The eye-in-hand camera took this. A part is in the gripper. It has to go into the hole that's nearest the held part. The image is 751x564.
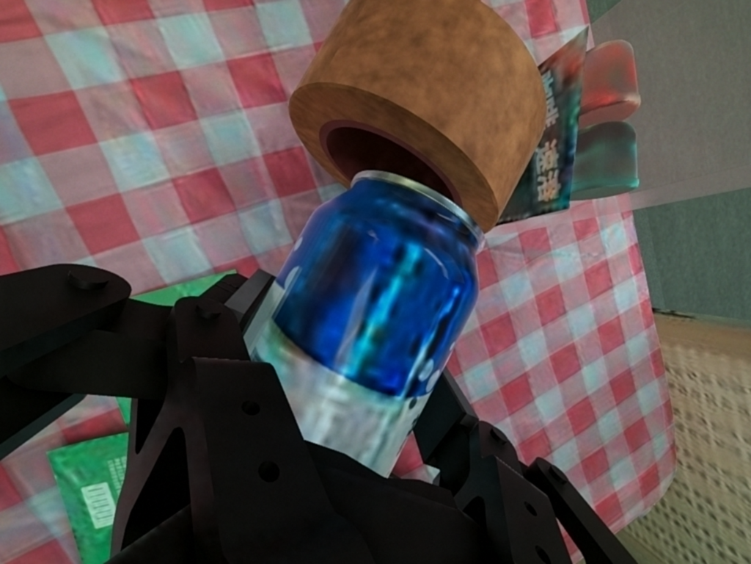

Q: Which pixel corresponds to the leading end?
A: (416,215)
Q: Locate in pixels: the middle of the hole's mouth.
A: (389,180)
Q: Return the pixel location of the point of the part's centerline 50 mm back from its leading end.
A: (354,333)
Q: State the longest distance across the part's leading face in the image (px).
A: 147 px
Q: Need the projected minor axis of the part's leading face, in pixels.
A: 49 px
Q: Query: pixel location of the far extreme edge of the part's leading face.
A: (403,229)
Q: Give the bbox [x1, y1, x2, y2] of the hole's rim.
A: [326, 127, 454, 220]
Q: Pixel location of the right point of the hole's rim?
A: (449,216)
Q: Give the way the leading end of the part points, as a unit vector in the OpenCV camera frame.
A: [0.47, -0.88, 0.06]
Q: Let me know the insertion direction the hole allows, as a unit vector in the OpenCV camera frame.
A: [0.48, -0.87, 0.06]
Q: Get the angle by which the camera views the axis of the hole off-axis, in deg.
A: 68 deg
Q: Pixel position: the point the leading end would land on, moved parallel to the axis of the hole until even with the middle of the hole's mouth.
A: (439,174)
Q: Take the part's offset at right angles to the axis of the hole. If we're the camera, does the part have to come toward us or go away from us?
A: away from us
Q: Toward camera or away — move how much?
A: 31.1 mm away from the camera.
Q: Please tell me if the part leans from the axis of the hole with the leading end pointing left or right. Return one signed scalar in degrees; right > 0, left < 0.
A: -1
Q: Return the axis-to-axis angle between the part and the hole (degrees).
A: 1 deg
